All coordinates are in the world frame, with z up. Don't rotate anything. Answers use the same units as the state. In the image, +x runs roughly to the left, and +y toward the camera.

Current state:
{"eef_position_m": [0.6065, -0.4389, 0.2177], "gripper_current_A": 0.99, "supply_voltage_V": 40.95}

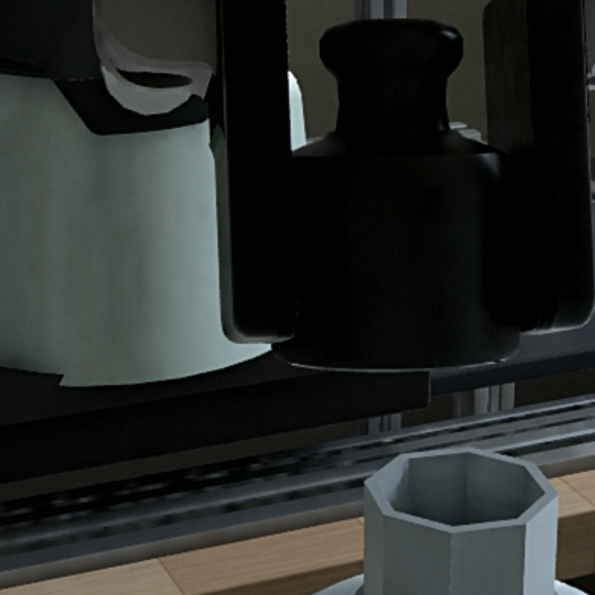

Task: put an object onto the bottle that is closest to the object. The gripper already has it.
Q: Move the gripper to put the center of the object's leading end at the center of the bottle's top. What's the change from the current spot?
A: [-0.0079, -0.0037, -0.0180]

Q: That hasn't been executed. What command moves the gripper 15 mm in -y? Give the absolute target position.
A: [0.6065, -0.4539, 0.2177]

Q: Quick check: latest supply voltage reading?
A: 40.95 V
